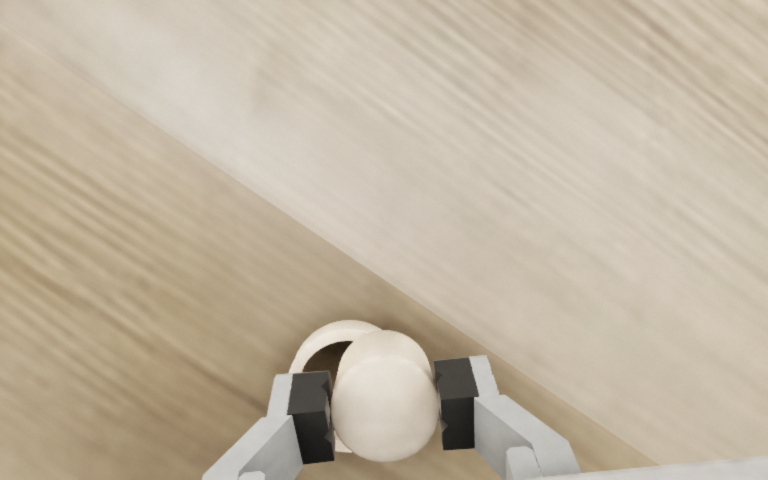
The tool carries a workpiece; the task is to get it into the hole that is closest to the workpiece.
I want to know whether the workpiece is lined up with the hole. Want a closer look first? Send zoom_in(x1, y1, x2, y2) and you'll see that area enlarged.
zoom_in(240, 190, 530, 480)
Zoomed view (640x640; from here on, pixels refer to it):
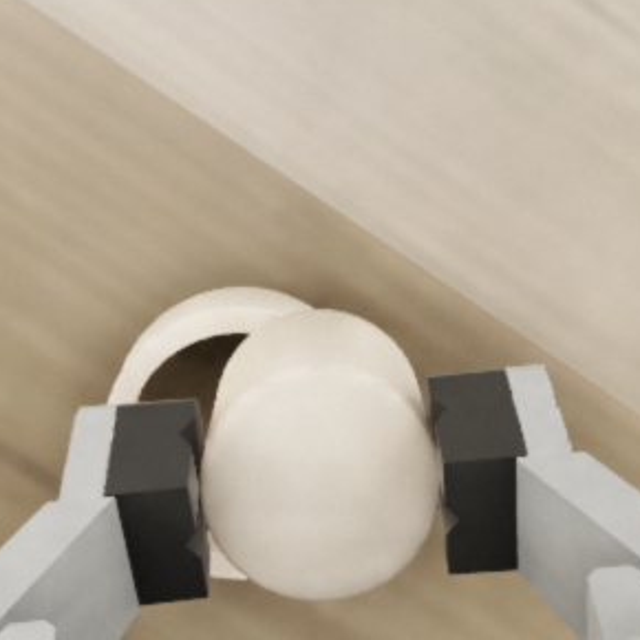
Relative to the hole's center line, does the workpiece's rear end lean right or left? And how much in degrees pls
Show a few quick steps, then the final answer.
Leading end at (318, 407)
20 mm back along its center line: (319, 459)
If it were straight, that would be at (320, 458)
The difference has a component of 0.8 px left
At about 7.88 px/mm, that's 0.8 / 7.88 = 0.1 mm
Its rear end leans asin(0.1 / 20) = 0° that way
Answer: 0 degrees
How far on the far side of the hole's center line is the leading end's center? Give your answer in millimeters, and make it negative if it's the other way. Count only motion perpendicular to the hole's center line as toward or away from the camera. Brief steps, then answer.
Leading end at (318, 407), hole at (237, 445)
Gap along the axis ≈ 3.0 mm
Pushed straight in, it lands at (318, 401)
Its miss has a component of 48.3 px closer to the camera
Scale that way ≈ 6.71 px/mm
Offset = 48.3 / 6.71 = 7.2 mm
Answer: -7.2
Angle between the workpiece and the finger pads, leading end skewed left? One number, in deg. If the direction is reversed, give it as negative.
0
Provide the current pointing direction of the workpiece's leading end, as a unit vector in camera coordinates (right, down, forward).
[-0.01, -0.08, 1.00]
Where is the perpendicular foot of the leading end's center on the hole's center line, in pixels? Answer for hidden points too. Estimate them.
(236, 452)
